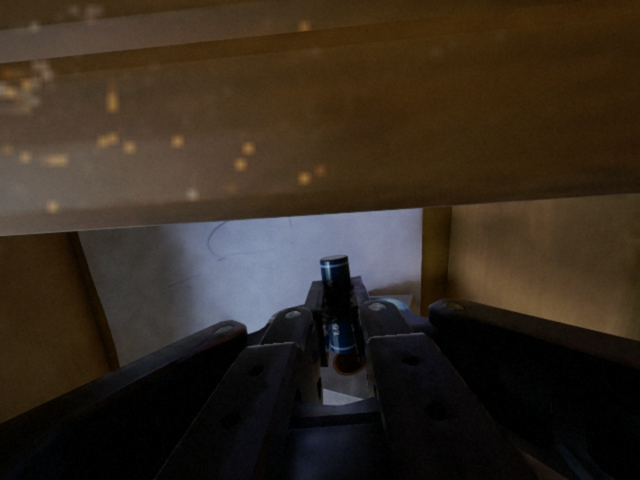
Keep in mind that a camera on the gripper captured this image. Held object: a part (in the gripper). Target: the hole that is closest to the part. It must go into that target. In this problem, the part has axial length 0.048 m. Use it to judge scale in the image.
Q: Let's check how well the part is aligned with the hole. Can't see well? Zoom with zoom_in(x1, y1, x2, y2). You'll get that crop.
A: zoom_in(240, 260, 400, 420)
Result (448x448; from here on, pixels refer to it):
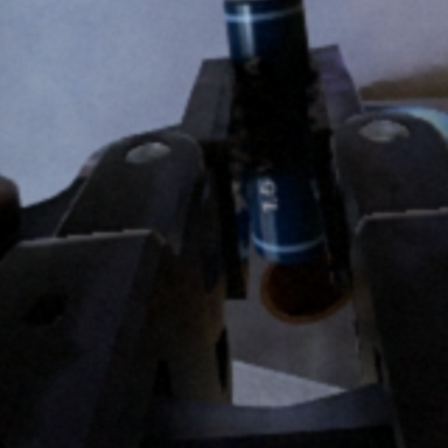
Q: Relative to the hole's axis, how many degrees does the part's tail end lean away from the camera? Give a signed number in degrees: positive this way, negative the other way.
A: 5
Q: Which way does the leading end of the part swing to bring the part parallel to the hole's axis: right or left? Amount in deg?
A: Right, 14°
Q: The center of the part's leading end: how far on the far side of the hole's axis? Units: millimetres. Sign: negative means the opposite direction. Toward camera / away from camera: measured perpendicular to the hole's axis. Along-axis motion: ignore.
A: -2.2
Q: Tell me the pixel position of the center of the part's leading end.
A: (292, 246)
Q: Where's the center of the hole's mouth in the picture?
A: (308, 277)
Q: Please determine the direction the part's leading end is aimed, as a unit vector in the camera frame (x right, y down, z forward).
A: [0.13, 0.99, 0.08]
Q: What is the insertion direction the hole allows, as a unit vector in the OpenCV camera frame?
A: [0.35, 0.92, 0.19]
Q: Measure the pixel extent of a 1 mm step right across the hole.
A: 5.2
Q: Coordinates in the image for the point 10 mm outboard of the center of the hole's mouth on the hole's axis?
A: (291, 234)
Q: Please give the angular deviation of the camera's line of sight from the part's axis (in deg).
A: 58°
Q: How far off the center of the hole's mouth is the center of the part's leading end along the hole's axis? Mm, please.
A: 9.2 mm
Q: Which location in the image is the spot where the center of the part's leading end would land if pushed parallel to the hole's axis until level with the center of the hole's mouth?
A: (308, 286)
